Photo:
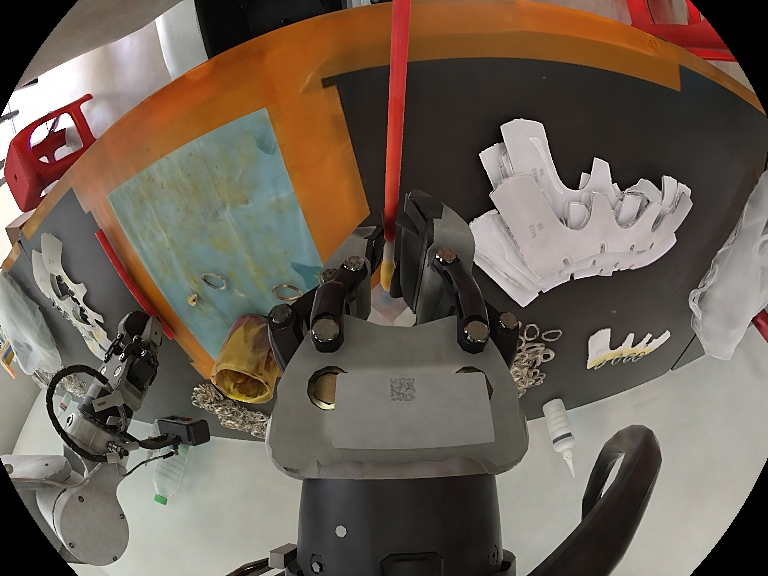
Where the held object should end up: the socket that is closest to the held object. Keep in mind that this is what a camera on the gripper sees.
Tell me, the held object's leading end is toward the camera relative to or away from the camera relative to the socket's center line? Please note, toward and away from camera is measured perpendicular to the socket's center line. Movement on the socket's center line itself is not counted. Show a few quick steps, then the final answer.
Leading end at (387, 291), socket at (386, 299)
Gap along the axis ≈ 5.8 mm
Pushed straight in, it lands at (387, 295)
Its miss has a component of 4.3 px away from the camera
Scale that way ≈ 1.26 px/mm
Offset = 4.3 / 1.26 = 3.4 mm
Answer: away
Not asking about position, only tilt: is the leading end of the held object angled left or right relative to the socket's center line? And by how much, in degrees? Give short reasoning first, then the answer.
Leading end at (387, 291)
50 mm back along its center line: (390, 237)
If it were straight, that would be at (388, 246)
The difference has a component of 1.2 px right
At about 1.83 px/mm, that's 1.2 / 1.83 = 0.7 mm
Its rear end leans asin(0.7 / 50) = 1° that way, so its leading end points left
Answer: left, 1°
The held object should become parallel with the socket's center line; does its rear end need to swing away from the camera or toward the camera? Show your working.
Leading end at (387, 291)
50 mm back along its center line: (390, 237)
If it were straight, that would be at (388, 246)
The difference has a component of 9.3 px away from the camera
At about 1.42 px/mm, that's 9.3 / 1.42 = 6.5 mm
Its rear end leans asin(6.5 / 50) = 7° that way, so its leading end points toward the camera
Answer: toward
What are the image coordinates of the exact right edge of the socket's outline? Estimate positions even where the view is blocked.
(396, 300)
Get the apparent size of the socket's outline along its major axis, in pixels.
19 px
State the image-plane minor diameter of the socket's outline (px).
17 px
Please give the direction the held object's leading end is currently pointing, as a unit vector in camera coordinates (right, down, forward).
[-0.02, 0.61, 0.80]
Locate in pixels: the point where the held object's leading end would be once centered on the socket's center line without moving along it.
(386, 295)
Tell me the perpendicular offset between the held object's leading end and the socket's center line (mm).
3.4 mm
